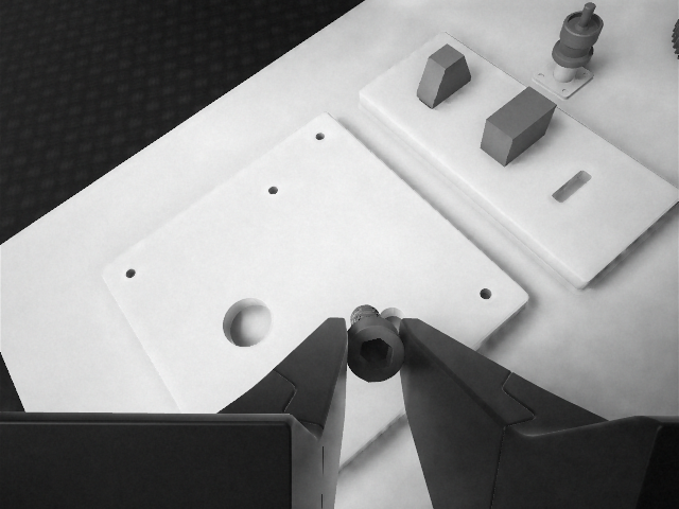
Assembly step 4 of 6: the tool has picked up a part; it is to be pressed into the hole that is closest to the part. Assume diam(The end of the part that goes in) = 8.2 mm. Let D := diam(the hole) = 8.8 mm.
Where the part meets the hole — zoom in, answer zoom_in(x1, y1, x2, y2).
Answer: zoom_in(260, 220, 440, 400)
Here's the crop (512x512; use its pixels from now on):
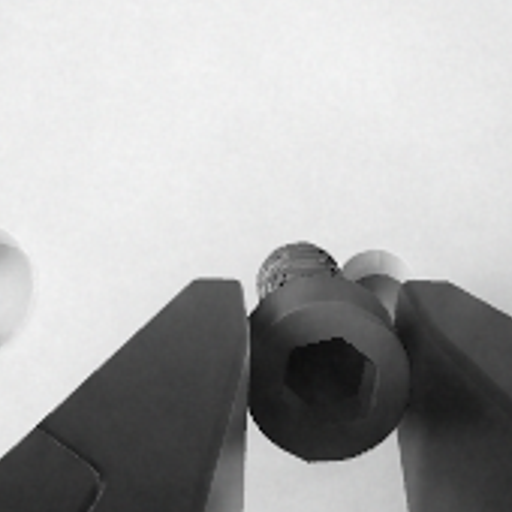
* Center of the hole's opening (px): [375, 286]
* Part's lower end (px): [298, 281]
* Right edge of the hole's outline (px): [413, 279]
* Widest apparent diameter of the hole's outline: 77 px
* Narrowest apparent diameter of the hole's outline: 74 px
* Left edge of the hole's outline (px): [337, 293]
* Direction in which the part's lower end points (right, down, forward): [-0.03, -0.14, 0.99]
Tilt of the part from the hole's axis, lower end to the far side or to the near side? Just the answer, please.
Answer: Far side
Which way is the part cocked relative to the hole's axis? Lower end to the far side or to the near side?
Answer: Far side
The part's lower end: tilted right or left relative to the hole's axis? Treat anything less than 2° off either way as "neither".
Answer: Left
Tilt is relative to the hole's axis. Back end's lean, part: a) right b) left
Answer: a
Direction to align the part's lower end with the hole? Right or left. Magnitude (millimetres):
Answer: Right, 8 mm
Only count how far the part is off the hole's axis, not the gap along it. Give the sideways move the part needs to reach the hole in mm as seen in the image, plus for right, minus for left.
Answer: +8 mm
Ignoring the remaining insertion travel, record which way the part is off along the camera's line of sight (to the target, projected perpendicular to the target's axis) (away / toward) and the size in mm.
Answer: Toward, 6 mm
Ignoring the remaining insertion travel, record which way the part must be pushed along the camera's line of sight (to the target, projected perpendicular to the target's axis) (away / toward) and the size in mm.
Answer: Away, 6 mm
